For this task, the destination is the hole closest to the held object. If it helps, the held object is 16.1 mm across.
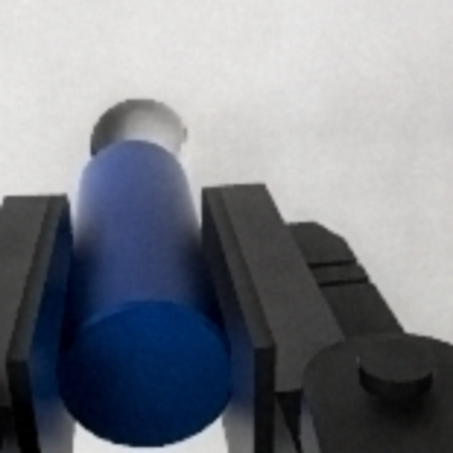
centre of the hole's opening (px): [139, 146]
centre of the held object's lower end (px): [133, 192]
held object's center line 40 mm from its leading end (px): [143, 330]
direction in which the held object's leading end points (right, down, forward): [-0.08, -0.20, 0.98]
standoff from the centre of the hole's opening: 26.7 mm
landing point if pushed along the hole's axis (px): [127, 137]

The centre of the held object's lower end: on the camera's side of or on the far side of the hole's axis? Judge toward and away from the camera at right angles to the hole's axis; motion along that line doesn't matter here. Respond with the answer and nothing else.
camera's side

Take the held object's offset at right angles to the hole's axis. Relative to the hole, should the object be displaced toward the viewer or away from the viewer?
Away from the viewer

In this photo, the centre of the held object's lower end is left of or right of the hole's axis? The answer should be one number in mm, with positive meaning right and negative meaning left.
-2.0

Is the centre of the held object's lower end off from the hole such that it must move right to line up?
yes

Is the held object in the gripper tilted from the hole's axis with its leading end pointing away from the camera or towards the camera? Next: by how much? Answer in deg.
away, 1°
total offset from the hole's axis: 2.8 mm
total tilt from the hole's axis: 2°
